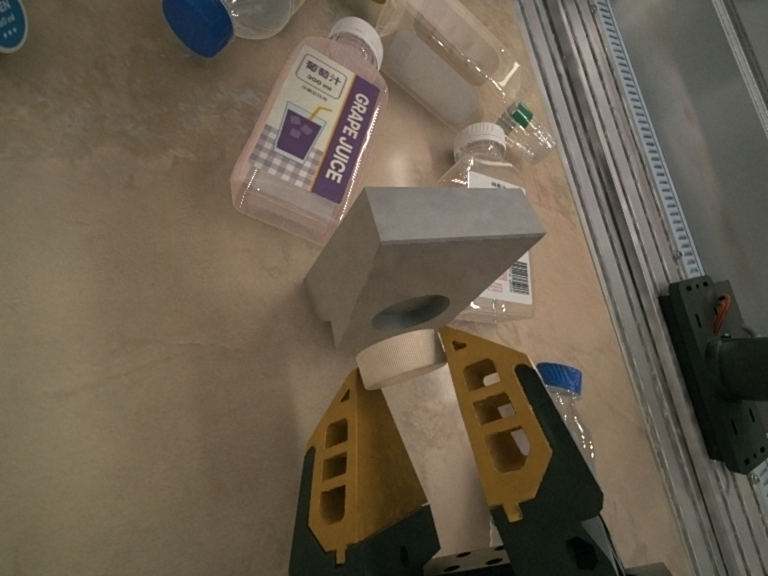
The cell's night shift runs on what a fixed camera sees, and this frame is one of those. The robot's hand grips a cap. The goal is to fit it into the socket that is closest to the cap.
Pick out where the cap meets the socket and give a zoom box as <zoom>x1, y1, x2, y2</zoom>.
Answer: <zoom>250, 220, 470, 440</zoom>
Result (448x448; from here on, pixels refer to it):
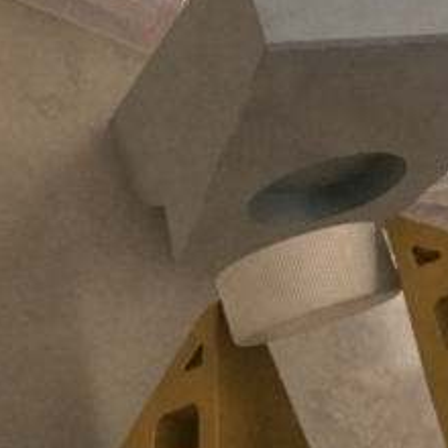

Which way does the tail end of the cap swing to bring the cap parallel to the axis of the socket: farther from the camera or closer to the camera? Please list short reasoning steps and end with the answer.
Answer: Leading end at [299, 255]
10 mm back along its center line: [314, 302]
If it were straight, that would be at [312, 302]
The difference has a component of 0.6 px farther from the camera
At about 0.95 px/mm, that's 0.6 / 0.95 = 0.6 mm
Its tail end leans asin(0.6 / 10) = 3° that way, so its leading end points closer to the camera
=> closer

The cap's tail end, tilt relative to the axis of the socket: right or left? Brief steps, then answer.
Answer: Leading end at [299, 255]
10 mm back along its center line: [314, 302]
If it were straight, that would be at [312, 302]
The difference has a component of 2.1 px right
At about 4.95 px/mm, that's 2.1 / 4.95 = 0.4 mm
Its tail end leans asin(0.4 / 10) = 2° that way, so its leading end points left
=> right
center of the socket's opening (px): [327, 192]
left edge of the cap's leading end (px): [217, 283]
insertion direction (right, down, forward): [-0.25, -0.87, 0.43]
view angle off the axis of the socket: 71 degrees
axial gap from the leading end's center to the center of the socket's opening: 12.3 mm
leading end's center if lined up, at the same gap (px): [344, 245]
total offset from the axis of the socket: 9.7 mm
